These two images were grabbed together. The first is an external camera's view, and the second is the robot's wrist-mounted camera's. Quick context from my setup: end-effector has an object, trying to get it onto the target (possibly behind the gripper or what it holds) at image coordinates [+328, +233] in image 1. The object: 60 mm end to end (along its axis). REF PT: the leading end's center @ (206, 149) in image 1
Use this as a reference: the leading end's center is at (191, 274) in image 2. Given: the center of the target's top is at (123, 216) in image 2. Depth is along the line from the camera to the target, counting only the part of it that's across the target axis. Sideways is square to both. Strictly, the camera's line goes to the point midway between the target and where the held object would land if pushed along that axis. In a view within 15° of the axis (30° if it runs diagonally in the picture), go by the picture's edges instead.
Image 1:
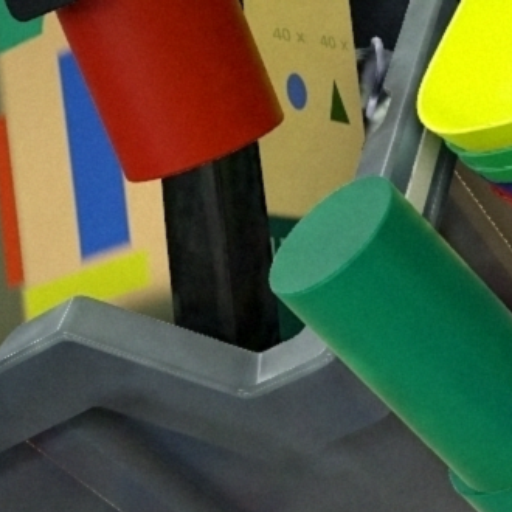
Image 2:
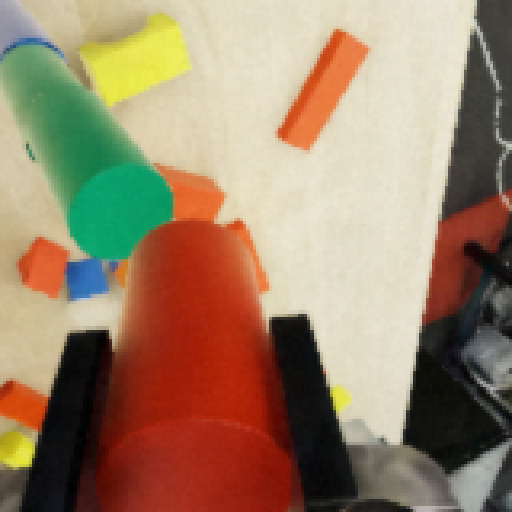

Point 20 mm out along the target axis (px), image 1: (257, 159)
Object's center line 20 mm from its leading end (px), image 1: (161, 41)
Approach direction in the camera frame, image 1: [0.63, 0.65, 0.43]
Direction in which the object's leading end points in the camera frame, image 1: [0.35, 0.90, 0.25]
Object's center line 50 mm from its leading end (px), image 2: (195, 441)
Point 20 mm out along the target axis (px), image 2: (150, 258)
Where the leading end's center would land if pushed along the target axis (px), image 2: (147, 211)
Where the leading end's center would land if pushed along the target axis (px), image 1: (315, 260)

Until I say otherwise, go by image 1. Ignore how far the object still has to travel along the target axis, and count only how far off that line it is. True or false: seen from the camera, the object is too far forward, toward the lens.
True

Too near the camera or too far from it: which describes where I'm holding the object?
Too near the camera.

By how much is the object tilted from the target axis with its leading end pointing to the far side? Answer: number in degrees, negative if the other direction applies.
-10

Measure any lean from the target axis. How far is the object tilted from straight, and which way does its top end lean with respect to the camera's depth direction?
10 degrees, top end away from the camera

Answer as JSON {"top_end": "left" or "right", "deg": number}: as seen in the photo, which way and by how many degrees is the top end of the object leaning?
{"top_end": "right", "deg": 22}

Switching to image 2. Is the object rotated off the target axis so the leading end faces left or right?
Right

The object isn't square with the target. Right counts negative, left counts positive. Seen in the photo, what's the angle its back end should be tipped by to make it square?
-17°
